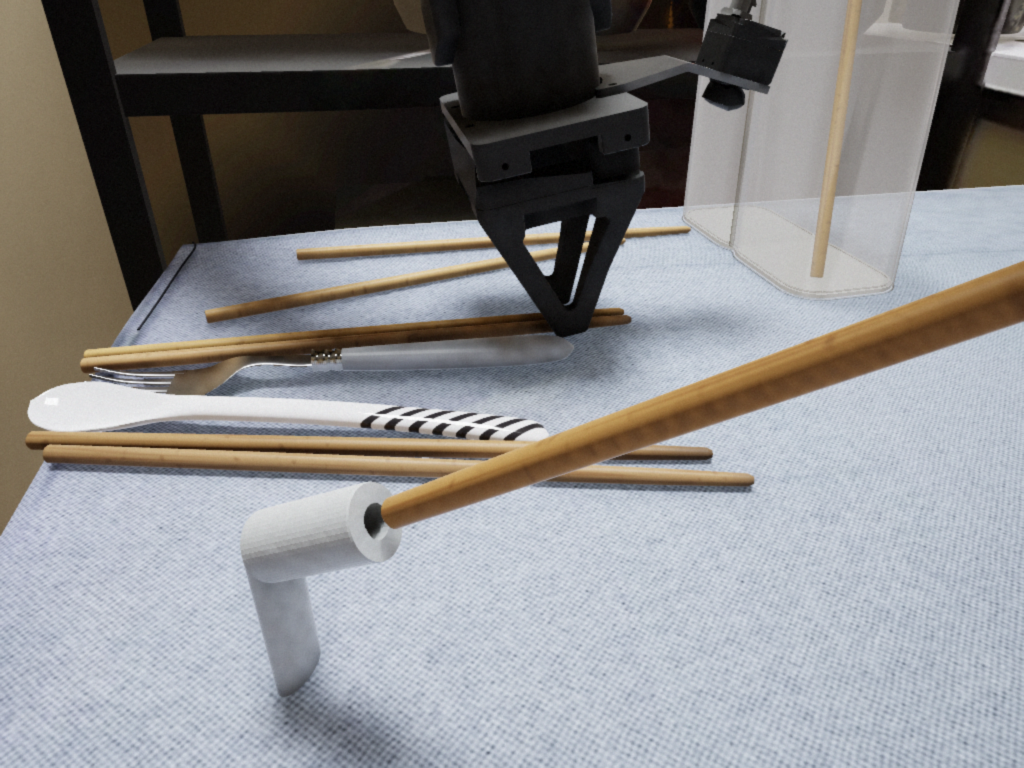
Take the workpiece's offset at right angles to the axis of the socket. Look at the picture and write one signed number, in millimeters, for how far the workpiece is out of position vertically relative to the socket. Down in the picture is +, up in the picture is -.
-1 mm
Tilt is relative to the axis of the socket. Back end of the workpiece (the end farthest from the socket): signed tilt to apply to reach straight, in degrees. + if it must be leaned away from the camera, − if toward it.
6.4°
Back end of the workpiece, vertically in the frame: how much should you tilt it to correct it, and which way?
4.6°, down
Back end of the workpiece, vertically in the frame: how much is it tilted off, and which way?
4.6°, up
